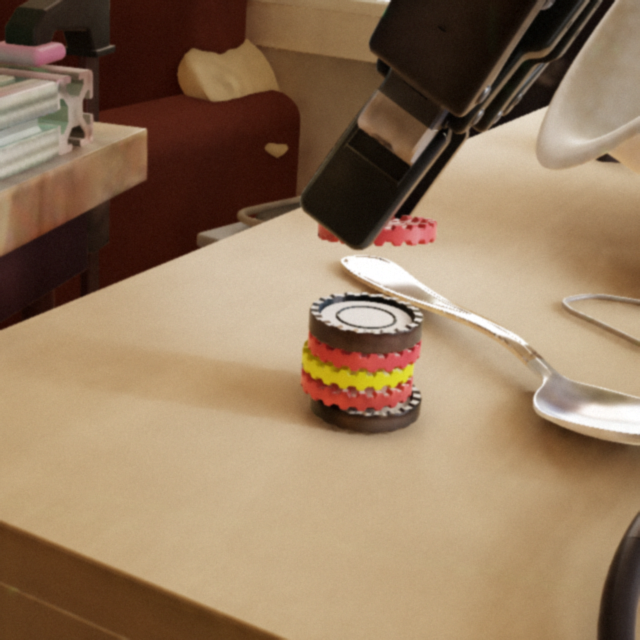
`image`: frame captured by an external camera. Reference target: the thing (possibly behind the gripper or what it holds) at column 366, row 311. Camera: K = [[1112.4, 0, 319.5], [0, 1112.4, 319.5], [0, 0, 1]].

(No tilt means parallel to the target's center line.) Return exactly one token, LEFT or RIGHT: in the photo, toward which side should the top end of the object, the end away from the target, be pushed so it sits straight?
RIGHT
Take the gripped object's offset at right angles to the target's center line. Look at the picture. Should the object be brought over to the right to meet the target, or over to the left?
left
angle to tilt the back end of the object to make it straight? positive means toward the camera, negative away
+10°
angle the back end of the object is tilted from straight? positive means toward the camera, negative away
-10°
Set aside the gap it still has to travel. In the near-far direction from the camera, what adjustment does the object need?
Move it farther from the camera.
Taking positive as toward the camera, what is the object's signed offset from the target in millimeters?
+1.5 mm
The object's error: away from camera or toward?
Toward the camera.
